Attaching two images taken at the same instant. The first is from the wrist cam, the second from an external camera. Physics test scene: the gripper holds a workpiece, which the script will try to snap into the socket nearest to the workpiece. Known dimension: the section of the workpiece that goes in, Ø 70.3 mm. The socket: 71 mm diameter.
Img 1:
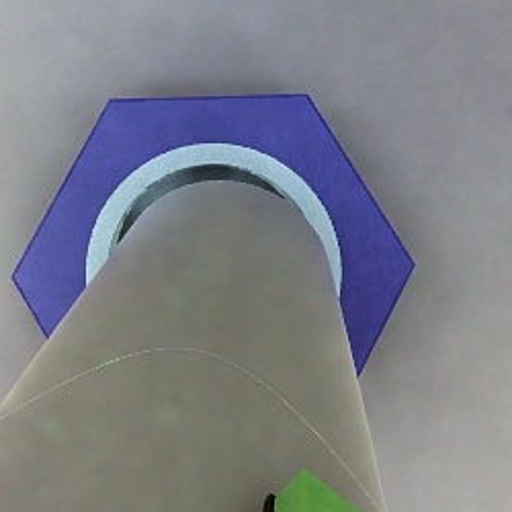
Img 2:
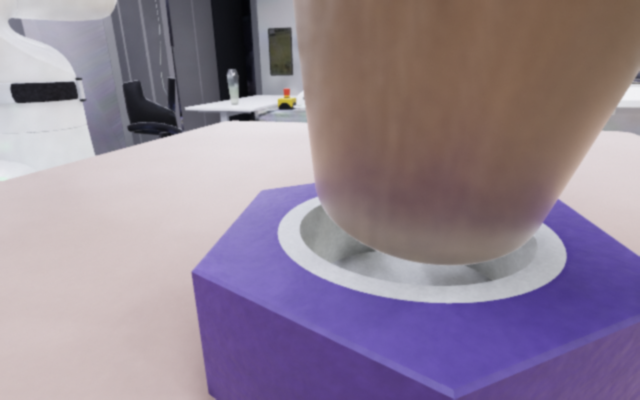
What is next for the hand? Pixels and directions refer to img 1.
Tilt the workpiece's tail end 7.8 deg to the right and 19.8 deg toward the top of the picture, pivoting on its leading end. Shift the workpiece 3.0 mm to the left and 0.6 mm toward the top of the picture. Then push it straight in.
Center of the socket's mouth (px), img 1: [213, 271]
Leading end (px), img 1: [224, 278]
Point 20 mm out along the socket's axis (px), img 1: [215, 279]
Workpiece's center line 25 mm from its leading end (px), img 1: [215, 319]
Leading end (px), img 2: [423, 184]
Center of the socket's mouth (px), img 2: [411, 225]
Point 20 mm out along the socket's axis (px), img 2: [415, 164]
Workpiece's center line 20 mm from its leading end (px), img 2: [434, 127]
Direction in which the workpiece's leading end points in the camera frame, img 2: [0.02, 0.76, 0.65]
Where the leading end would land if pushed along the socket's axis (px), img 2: [420, 224]
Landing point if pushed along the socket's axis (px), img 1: [223, 272]
